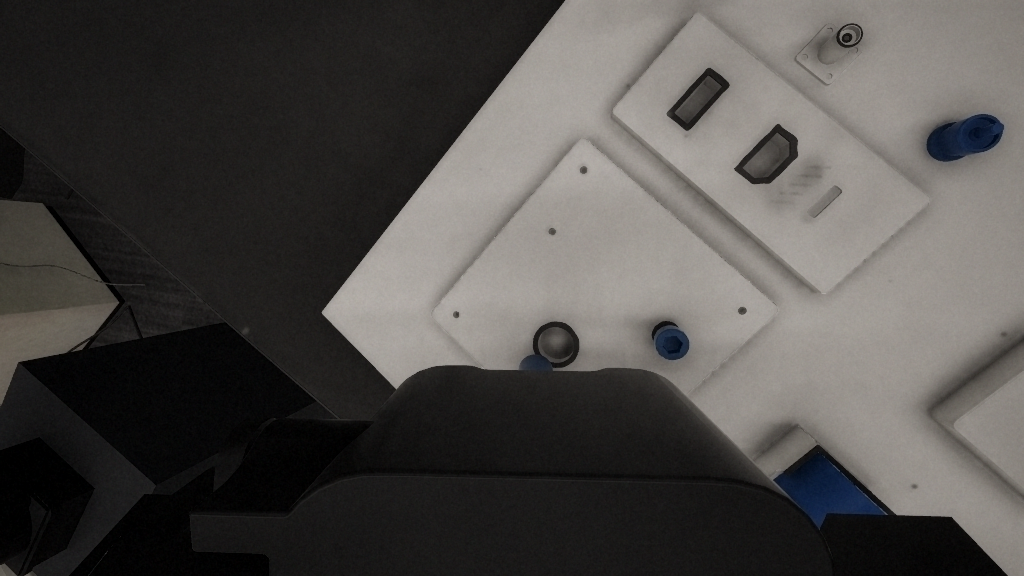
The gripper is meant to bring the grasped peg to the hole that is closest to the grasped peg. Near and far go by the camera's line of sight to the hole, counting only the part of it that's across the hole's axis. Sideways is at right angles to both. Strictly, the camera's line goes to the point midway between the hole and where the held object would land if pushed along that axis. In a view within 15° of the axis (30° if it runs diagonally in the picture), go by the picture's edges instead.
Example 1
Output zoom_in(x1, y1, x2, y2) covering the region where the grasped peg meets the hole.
zoom_in(440, 300, 590, 450)
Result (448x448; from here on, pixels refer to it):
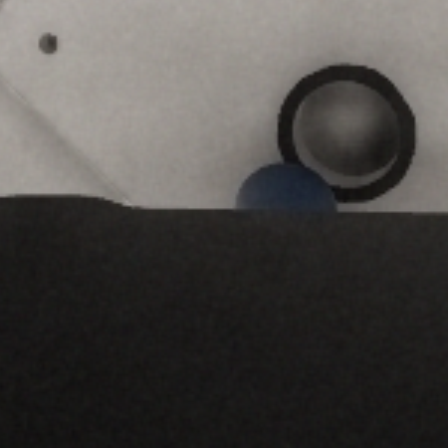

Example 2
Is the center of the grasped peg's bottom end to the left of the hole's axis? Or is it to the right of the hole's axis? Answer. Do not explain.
Left

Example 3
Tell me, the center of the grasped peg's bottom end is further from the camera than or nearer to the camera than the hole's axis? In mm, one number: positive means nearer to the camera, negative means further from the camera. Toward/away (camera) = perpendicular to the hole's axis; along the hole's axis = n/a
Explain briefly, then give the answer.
Leading end at (285, 210), hole at (345, 135)
Gap along the axis ≈ 3.5 mm
Pushed straight in, it lands at (289, 204)
Its miss has a component of 88.2 px further from the camera
Scale that way ≈ 6.12 px/mm
Offset = 88.2 / 6.12 = 14.4 mm
=> -14.4
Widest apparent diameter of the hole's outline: 111 px
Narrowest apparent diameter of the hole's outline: 106 px
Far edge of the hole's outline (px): (319, 181)
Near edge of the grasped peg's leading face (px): (310, 167)
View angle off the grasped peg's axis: 21°
